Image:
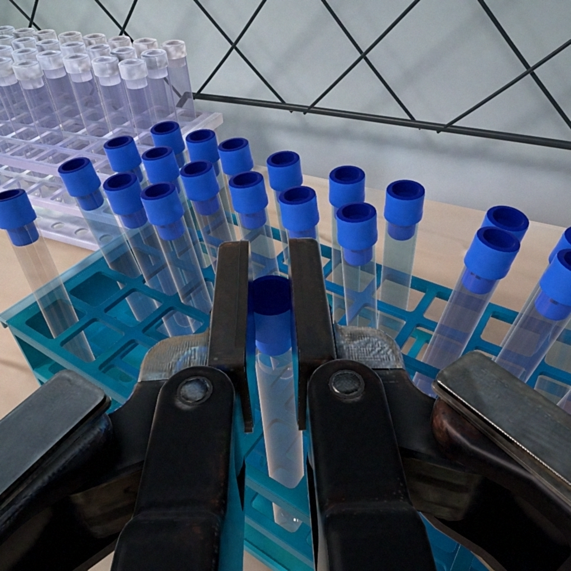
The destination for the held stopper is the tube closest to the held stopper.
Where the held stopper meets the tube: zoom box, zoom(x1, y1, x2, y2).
zoom(220, 260, 340, 380)
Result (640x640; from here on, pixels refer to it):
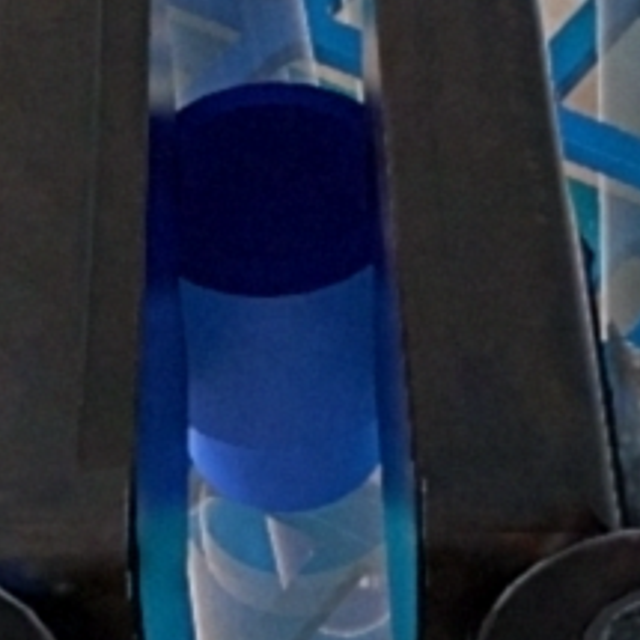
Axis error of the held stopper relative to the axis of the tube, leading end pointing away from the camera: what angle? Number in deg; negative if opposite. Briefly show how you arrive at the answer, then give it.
Leading end at (289, 441)
10 mm back along its center line: (280, 311)
If it were straight, that would be at (277, 295)
The difference has a component of 15.6 px closer to the camera
At about 14.89 px/mm, that's 15.6 / 14.89 = 1.0 mm
Its top leans asin(1.0 / 10) = 6° that way, so its leading end points farther from the camera
=> 6
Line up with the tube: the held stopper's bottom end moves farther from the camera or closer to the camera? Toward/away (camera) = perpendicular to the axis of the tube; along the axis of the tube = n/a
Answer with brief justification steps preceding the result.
Leading end at (289, 441), tube at (301, 497)
Gap along the axis ≈ 1.2 mm
Pushed straight in, it lands at (291, 458)
Its miss has a component of 40.3 px farther from the camera
Scale that way ≈ 15.15 px/mm
Offset = 40.3 / 15.15 = 2.7 mm
=> Closer
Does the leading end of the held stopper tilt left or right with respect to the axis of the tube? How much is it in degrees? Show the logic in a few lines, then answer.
Leading end at (289, 441)
10 mm back along its center line: (280, 311)
If it were straight, that would be at (277, 295)
The difference has a component of 1.2 px right
At about 21.4 px/mm, that's 1.2 / 21.4 = 0.1 mm
Its top leans asin(0.1 / 10) = 1° that way, so its leading end points left
=> 1° left
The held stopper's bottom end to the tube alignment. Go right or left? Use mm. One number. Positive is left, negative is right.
-0.3
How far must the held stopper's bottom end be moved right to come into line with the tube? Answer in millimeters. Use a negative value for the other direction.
0.3
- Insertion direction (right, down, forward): [0.04, 0.76, 0.65]
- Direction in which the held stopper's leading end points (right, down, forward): [0.03, 0.69, 0.73]
